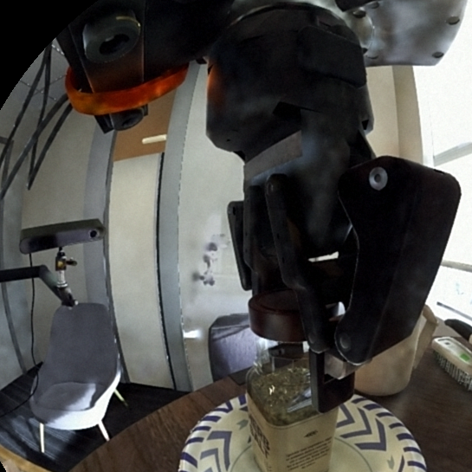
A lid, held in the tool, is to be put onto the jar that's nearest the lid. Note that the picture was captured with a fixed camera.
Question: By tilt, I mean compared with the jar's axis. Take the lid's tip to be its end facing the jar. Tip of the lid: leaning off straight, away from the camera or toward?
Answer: Away
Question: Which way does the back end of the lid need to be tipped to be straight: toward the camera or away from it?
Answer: The back end needs to be tipped away from the camera.
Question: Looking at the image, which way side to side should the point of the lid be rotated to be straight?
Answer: Left
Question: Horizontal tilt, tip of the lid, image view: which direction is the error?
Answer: Right
